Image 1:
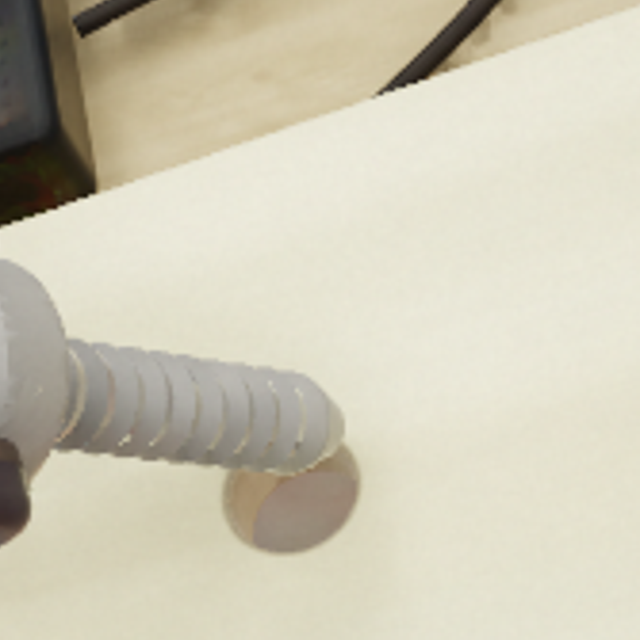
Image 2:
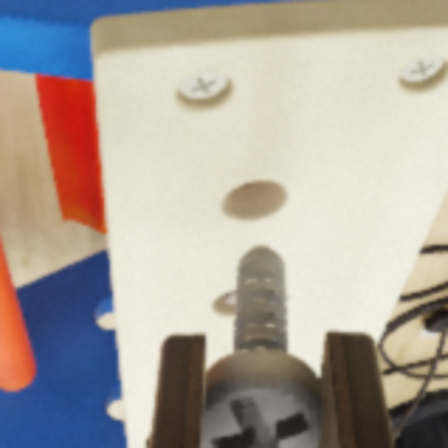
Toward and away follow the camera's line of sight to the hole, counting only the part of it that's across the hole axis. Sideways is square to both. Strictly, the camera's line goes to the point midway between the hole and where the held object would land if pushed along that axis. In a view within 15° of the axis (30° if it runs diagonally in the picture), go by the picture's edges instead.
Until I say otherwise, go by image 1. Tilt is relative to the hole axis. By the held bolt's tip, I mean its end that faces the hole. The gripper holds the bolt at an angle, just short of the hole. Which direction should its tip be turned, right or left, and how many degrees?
Left, 30 degrees
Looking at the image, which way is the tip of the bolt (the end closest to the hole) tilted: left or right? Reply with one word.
right
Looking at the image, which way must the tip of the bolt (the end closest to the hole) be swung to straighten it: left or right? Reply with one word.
left
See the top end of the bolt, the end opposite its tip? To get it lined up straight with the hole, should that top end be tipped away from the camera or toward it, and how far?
Away from the camera, 6 degrees.
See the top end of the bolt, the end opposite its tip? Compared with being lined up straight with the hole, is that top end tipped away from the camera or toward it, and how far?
Toward the camera, 6 degrees.
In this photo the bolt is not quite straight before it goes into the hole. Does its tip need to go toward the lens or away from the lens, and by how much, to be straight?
Toward the lens, 6°
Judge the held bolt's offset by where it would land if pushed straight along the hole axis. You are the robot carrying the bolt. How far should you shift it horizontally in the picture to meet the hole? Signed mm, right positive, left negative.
-5.2 mm
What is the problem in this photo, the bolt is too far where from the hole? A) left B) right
B
